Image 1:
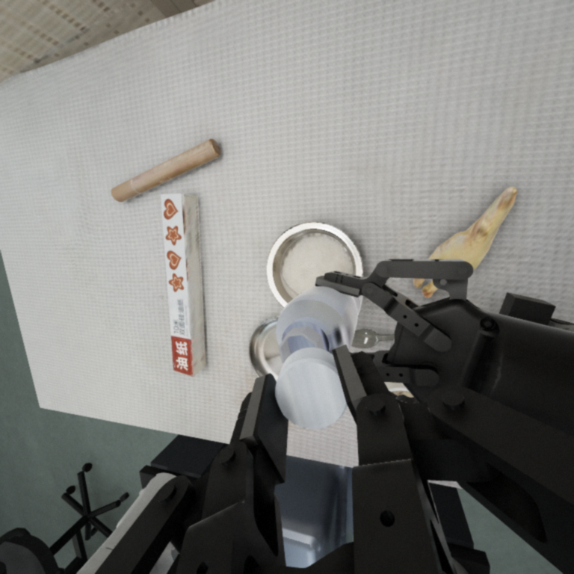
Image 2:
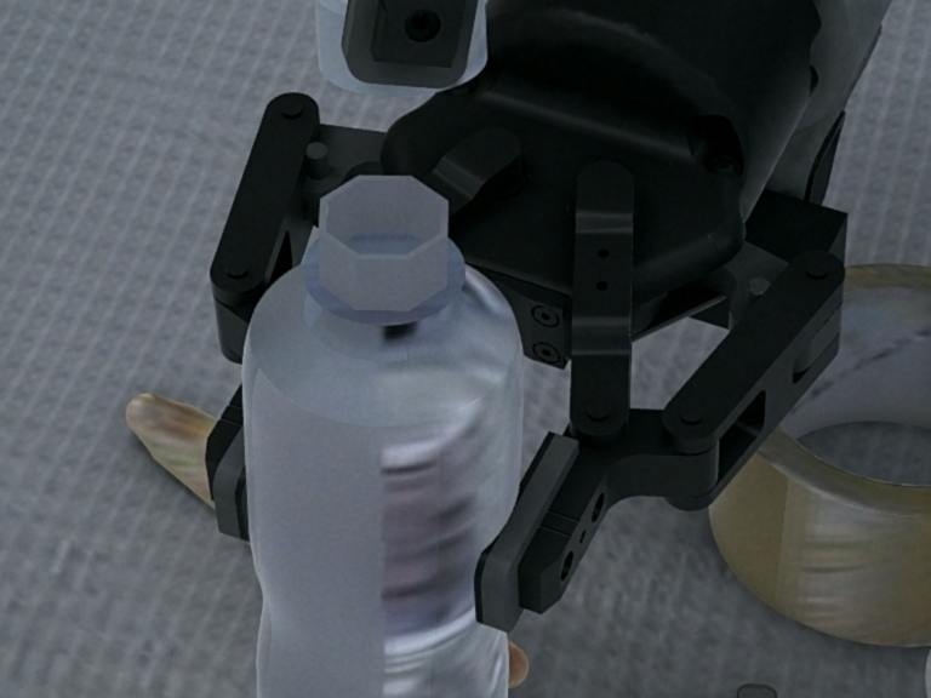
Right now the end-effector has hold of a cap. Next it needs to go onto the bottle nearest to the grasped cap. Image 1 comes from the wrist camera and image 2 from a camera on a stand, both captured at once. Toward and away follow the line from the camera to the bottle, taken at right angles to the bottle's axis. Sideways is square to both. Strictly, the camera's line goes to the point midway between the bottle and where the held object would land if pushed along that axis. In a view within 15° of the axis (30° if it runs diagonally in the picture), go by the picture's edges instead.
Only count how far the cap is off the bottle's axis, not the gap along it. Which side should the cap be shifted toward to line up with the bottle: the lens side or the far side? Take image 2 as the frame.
the lens side
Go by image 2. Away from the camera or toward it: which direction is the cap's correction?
Toward the camera.
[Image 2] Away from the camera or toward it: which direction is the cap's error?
Away from the camera.
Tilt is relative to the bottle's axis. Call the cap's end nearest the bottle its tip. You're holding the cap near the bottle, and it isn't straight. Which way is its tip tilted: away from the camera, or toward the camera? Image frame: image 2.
toward
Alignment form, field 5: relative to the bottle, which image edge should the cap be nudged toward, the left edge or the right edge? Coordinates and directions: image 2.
Left edge
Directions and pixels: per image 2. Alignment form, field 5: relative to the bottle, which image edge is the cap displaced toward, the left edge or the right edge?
Right edge
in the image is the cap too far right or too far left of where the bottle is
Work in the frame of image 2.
too far right
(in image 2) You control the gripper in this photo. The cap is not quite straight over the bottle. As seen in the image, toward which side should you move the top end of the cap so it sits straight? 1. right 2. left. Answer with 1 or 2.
1
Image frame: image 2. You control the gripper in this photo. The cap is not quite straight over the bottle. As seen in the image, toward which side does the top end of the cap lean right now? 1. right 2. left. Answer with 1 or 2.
2
